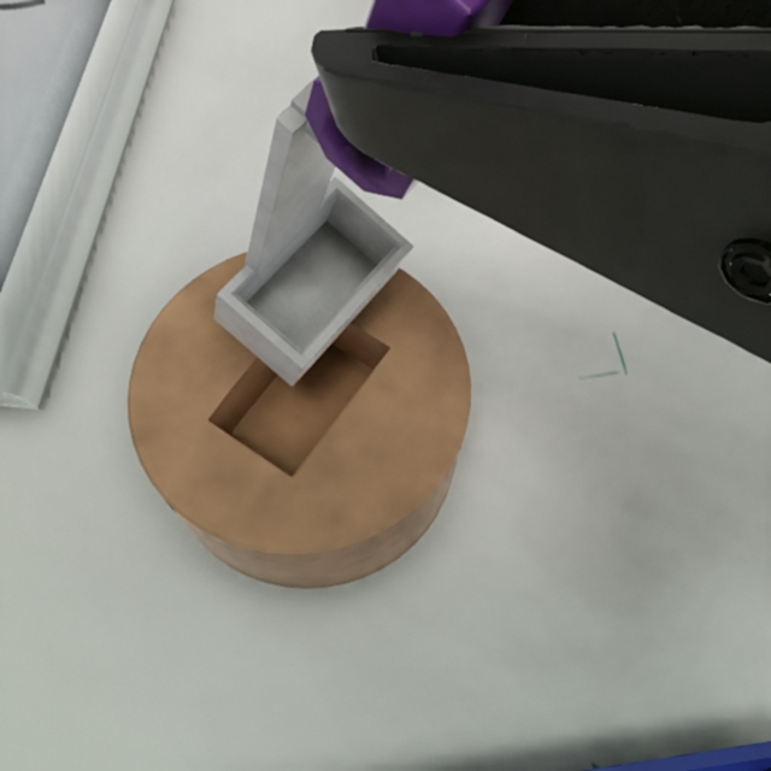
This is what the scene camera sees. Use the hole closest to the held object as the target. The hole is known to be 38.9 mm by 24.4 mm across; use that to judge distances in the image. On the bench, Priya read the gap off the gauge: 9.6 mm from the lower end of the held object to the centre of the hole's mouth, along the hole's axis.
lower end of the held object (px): (307, 294)
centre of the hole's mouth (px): (300, 382)
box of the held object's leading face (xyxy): [212, 207, 395, 387]
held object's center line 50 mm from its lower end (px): (354, 194)
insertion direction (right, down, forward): [-0.01, 0.42, 0.91]
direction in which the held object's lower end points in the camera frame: [-0.25, 0.23, 0.94]
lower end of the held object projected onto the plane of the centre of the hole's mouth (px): (310, 315)
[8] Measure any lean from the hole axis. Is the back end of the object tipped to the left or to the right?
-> right
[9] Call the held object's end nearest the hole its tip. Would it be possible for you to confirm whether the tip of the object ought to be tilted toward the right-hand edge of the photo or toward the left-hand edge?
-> It ought to be tilted toward the right-hand edge.
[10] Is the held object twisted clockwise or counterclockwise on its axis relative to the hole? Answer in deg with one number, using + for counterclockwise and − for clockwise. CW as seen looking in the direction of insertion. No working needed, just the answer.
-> -3
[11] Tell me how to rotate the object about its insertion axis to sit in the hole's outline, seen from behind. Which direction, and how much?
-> Counterclockwise, 3 degrees
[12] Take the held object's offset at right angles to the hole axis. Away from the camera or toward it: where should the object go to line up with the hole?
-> Toward it
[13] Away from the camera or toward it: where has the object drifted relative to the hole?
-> Away from it
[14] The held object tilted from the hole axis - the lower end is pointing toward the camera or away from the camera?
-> away
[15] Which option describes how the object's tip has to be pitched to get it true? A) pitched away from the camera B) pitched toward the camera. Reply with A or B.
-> B
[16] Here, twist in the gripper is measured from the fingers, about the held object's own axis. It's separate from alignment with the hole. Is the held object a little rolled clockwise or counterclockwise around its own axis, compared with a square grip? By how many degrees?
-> clockwise, 5°
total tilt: 18°
